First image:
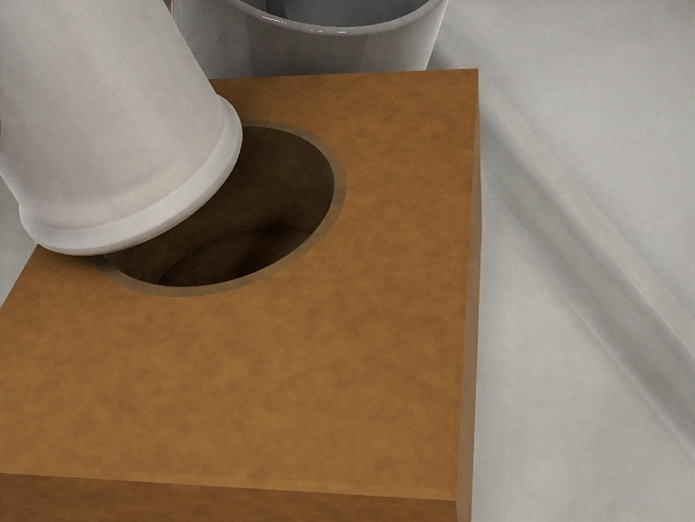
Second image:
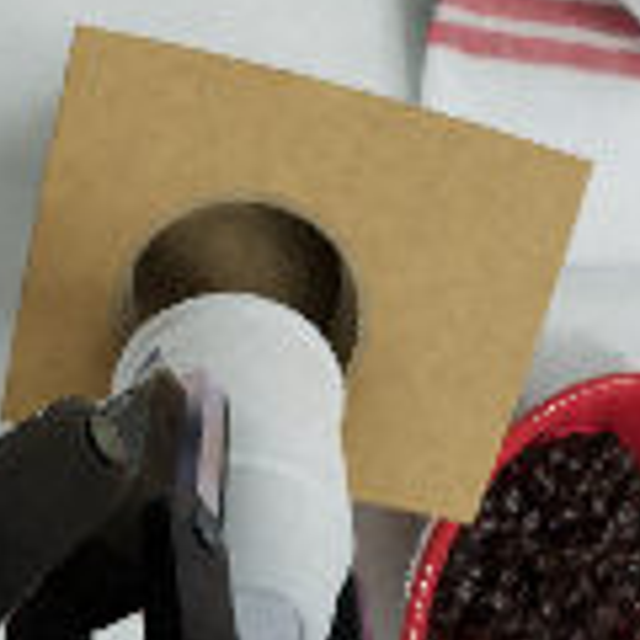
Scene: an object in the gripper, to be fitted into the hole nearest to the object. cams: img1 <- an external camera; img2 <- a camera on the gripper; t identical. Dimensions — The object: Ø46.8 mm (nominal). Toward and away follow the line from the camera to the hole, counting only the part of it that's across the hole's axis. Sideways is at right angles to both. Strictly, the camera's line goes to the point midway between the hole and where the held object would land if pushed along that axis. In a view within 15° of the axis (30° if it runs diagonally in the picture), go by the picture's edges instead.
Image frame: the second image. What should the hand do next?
Tilt the object's rear end 9° towards the camera, pivoting on its leading end. Move the object 4 mm right and 14 mm towards the camera. Then push it straight in.
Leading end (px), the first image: [134, 170]
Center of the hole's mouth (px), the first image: [214, 198]
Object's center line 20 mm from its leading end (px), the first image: [84, 89]
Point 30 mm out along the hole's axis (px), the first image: [172, 70]
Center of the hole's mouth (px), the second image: [240, 319]
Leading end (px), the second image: [227, 398]
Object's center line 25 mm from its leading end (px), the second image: [230, 463]
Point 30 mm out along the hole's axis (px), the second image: [244, 364]
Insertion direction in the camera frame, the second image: [0.02, -0.38, 0.93]
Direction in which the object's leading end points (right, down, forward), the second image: [0.01, -0.51, 0.86]
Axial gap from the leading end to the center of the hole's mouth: 8 mm
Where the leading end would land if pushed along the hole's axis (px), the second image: [227, 385]
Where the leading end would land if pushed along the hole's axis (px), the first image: [146, 201]
